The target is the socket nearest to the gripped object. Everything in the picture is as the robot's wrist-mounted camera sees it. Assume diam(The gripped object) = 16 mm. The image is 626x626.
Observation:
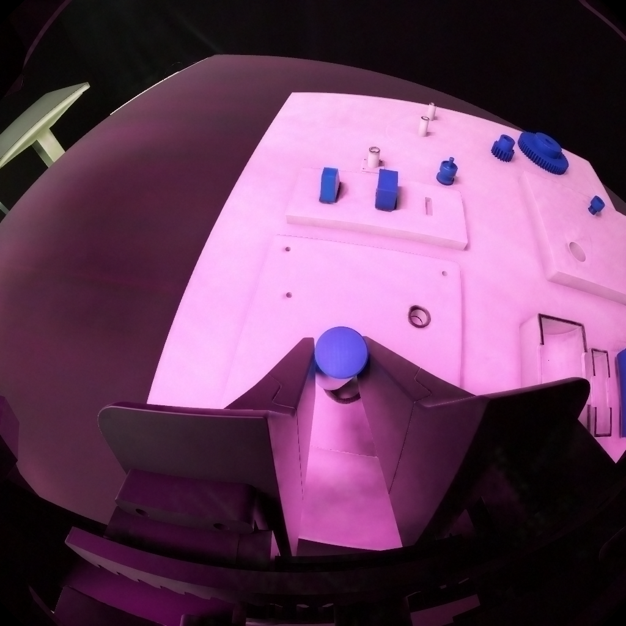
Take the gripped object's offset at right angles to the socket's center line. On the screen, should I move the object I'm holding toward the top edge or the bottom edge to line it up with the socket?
bottom

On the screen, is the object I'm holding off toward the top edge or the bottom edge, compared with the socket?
top

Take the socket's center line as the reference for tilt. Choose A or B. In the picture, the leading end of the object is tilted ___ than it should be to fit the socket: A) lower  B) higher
B

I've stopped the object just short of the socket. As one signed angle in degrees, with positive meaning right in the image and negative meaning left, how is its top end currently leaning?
4°

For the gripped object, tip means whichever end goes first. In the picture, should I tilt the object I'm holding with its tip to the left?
No

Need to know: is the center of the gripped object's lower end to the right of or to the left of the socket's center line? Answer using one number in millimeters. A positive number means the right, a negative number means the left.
-7

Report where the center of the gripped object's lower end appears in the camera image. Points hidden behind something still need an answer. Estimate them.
[330, 372]

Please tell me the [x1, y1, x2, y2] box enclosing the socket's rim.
[326, 362, 363, 398]

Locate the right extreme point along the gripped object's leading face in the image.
[348, 372]

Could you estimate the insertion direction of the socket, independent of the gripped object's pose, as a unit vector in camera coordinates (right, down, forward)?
[0.06, 0.41, 0.91]

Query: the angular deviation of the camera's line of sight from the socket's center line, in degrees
11

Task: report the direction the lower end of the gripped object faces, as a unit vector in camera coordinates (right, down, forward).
[-0.01, 0.32, 0.95]

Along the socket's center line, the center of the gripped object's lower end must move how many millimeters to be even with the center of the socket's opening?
Can't tell exactly from nearly end-on: probably 0 to 8 mm. A look from the side would settle it.

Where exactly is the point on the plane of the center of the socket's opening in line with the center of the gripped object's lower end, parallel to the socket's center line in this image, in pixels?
[330, 373]
